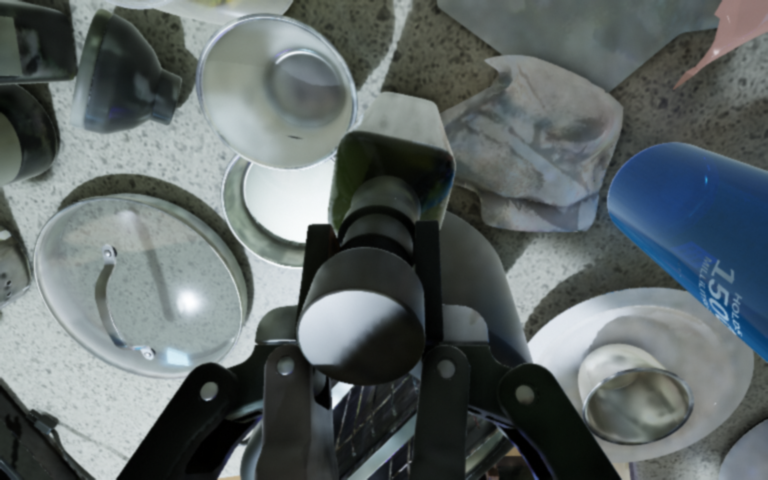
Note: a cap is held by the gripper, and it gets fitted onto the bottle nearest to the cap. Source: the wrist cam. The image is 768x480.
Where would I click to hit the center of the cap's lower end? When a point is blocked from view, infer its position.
[368, 292]

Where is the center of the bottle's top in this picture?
[373, 269]

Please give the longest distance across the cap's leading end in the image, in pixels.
110 px

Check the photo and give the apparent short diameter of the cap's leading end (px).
88 px

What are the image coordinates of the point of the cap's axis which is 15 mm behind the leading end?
[361, 330]

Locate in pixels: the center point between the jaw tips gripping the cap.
[376, 237]

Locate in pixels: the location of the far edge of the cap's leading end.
[359, 333]

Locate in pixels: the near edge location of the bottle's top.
[380, 234]

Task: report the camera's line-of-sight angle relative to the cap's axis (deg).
37°

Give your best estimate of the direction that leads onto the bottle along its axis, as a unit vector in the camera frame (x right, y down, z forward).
[0.08, -0.41, 0.91]

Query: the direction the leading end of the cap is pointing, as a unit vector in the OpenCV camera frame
[0.07, -0.49, 0.87]

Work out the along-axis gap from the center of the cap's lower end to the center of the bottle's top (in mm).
19.7 mm

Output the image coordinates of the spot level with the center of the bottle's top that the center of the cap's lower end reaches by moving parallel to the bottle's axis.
[375, 259]

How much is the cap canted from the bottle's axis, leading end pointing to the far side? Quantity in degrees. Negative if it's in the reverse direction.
-4

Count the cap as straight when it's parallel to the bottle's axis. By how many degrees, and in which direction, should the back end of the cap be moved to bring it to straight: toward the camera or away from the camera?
4°, toward the camera

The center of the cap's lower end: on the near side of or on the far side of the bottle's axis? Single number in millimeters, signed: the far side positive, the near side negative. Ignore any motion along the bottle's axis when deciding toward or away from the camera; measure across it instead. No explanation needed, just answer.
-3.5

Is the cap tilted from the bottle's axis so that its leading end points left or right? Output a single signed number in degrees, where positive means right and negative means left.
-1

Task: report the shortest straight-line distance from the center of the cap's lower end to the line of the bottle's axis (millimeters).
3.5 mm
